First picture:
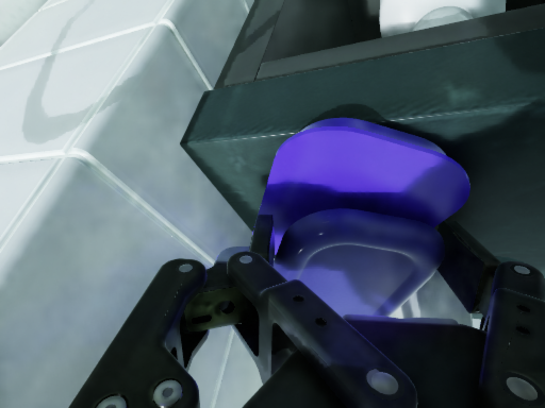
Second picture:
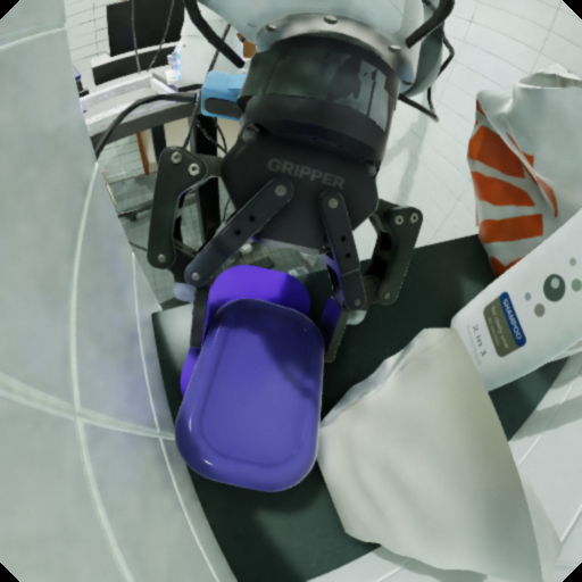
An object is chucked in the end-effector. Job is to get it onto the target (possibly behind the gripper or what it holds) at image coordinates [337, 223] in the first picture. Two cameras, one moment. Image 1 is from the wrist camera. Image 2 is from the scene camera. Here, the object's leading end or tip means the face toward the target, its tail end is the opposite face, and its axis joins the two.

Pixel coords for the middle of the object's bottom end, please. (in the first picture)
(336, 287)
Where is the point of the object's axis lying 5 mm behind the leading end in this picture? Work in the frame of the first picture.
(337, 296)
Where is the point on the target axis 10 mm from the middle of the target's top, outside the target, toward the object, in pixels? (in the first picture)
(334, 243)
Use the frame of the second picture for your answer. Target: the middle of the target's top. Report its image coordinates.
(249, 337)
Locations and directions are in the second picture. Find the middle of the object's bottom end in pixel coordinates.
(259, 382)
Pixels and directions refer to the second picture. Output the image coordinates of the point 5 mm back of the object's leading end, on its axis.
(260, 378)
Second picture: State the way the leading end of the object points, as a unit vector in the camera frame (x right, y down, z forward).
[-0.29, 0.68, 0.67]
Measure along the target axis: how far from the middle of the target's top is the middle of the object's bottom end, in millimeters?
17.4 mm
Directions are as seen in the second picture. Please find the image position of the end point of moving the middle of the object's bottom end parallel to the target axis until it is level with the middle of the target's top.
(258, 389)
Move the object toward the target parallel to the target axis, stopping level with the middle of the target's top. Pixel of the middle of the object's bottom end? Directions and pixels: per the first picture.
(340, 255)
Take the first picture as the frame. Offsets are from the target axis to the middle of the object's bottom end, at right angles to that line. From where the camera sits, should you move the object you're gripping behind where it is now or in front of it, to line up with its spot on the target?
In front
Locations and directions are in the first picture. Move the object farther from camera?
No
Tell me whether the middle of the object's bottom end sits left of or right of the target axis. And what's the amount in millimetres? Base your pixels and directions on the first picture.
Right, 3.5 mm
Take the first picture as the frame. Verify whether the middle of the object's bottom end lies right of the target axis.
Yes
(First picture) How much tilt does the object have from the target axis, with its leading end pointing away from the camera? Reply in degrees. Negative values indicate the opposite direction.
12
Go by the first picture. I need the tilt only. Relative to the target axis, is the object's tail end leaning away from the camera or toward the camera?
Toward
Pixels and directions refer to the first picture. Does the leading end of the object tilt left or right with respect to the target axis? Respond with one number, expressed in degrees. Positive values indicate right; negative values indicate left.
-10
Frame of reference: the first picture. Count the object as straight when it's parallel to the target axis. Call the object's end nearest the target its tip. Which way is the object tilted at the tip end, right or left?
Left
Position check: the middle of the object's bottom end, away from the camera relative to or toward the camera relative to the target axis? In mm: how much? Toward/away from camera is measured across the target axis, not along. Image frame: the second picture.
Toward, 32.6 mm
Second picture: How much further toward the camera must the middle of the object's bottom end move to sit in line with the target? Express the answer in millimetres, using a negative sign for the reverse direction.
-32.6
